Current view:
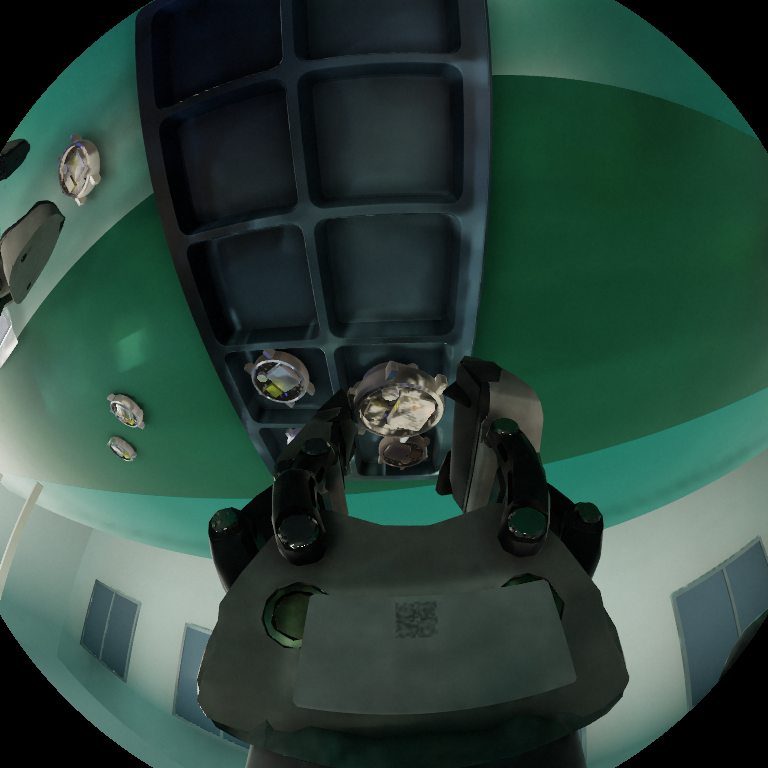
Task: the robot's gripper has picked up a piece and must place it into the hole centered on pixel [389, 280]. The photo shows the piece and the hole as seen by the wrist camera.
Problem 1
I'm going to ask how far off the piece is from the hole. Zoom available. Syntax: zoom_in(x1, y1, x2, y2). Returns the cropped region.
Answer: zoom_in(210, 180, 520, 490)
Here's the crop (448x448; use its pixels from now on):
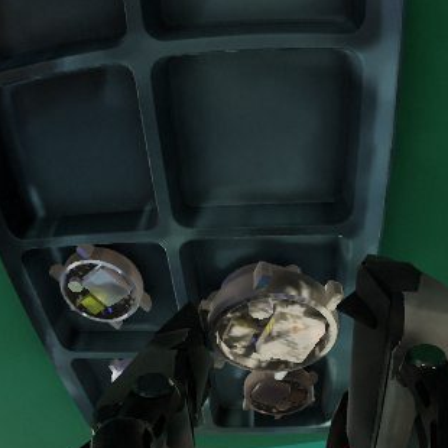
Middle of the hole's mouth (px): [259, 144]
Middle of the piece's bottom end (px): [272, 311]
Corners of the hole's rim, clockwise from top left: [148, 58], [363, 50], [351, 223], [175, 229]
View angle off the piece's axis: 49°
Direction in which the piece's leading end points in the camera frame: [0.00, -0.72, 0.69]
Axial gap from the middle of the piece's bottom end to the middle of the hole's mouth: 38.9 mm
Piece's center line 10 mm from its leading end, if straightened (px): [273, 336]
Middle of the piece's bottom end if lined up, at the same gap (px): [260, 205]
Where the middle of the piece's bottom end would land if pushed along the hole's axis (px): [270, 236]

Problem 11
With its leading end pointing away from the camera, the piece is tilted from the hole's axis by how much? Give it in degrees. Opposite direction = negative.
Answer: -5

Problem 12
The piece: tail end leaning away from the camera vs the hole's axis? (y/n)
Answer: Yes

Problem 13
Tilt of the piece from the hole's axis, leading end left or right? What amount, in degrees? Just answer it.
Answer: 1° left

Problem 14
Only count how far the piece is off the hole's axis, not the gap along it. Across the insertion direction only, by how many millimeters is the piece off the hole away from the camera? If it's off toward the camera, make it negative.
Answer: +35.6 mm

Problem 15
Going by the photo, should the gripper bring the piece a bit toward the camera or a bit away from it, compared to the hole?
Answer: A bit toward the camera, 35.6 mm.
